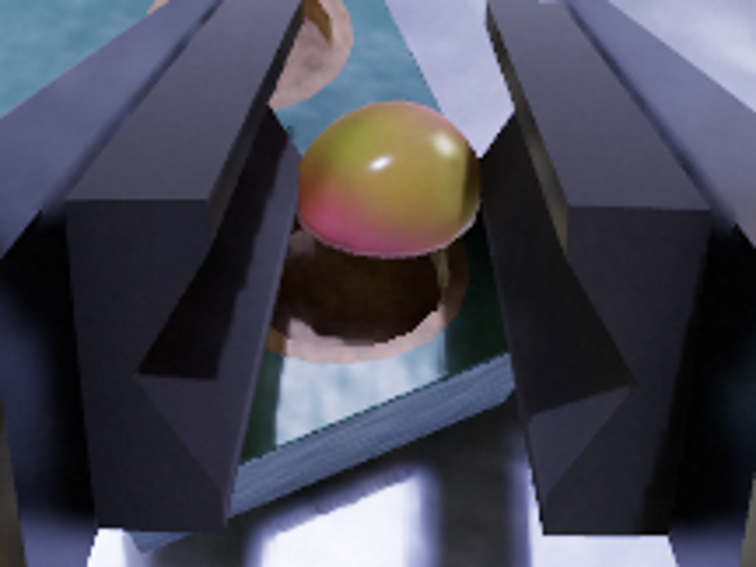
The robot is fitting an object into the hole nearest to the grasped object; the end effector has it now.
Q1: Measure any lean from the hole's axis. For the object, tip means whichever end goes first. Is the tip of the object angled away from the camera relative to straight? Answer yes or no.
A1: no
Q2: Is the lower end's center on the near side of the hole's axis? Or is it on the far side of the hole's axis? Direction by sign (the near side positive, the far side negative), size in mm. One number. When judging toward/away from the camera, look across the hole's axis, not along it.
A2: -5
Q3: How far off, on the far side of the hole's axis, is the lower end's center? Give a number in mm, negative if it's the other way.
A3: 5
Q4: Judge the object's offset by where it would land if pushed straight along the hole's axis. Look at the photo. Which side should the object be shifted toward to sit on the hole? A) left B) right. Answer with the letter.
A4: A
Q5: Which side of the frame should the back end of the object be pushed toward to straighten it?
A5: Left
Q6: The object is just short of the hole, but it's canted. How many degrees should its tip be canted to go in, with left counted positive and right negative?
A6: -8°
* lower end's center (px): (382, 195)
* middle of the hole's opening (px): (351, 273)
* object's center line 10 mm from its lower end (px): (409, 149)
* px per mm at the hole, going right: 9.0
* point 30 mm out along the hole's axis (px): (380, 155)
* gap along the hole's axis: 11 mm
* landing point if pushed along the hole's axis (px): (371, 235)
